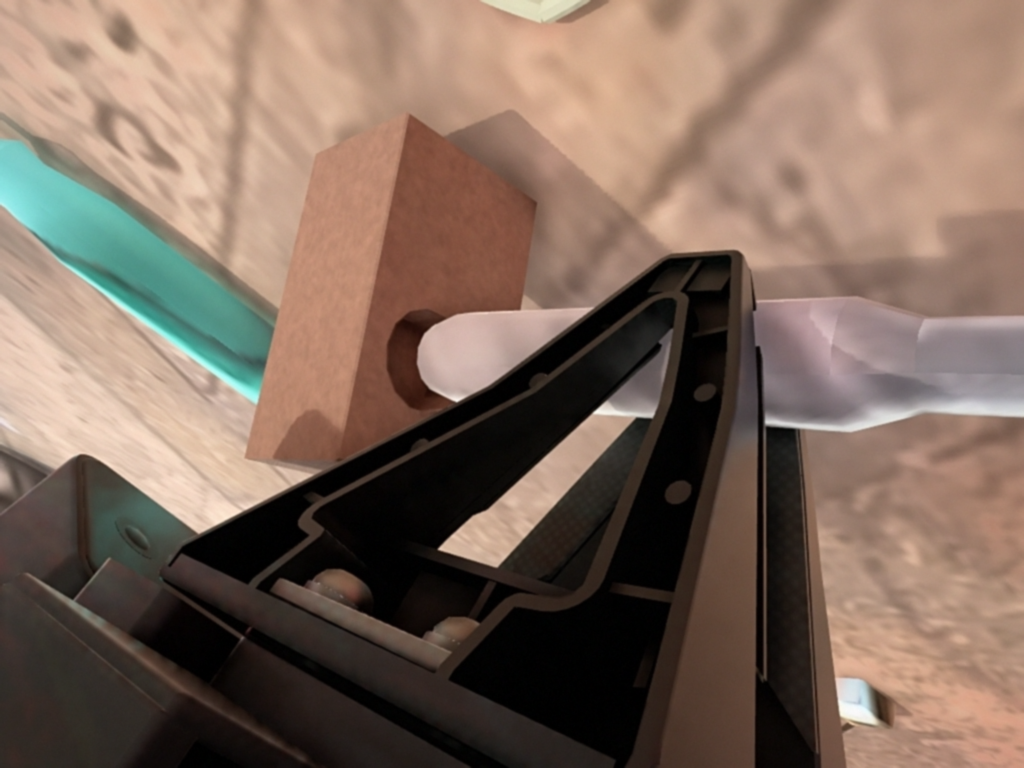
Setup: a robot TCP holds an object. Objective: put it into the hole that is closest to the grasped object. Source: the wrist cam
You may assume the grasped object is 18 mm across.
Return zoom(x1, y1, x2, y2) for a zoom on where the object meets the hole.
zoom(340, 250, 560, 470)
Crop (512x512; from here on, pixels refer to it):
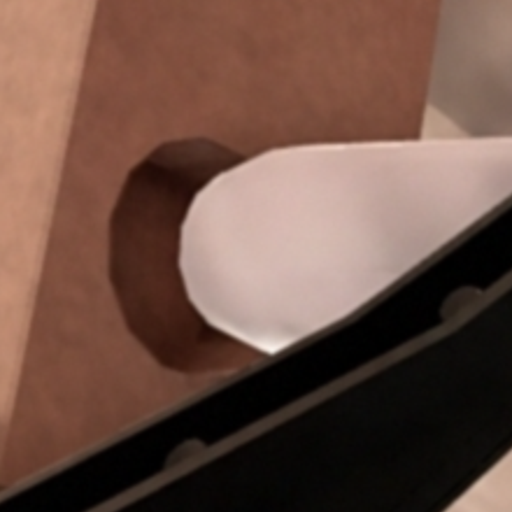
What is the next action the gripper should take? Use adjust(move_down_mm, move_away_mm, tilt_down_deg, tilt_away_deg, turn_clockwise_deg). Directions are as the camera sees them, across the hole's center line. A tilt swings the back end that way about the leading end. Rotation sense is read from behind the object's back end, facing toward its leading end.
adjust(0.1, 0.5, -5, 0, 0)
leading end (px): (240, 252)
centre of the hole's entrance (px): (203, 257)
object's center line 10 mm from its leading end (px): (324, 253)
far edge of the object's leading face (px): (301, 245)
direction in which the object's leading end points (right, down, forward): [-0.75, -0.03, 0.66]
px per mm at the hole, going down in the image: 11.3
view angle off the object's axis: 43°
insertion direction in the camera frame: [-0.74, 0.06, 0.67]
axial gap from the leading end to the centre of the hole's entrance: 5.4 mm
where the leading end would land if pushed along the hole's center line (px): (198, 257)
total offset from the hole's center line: 0.5 mm
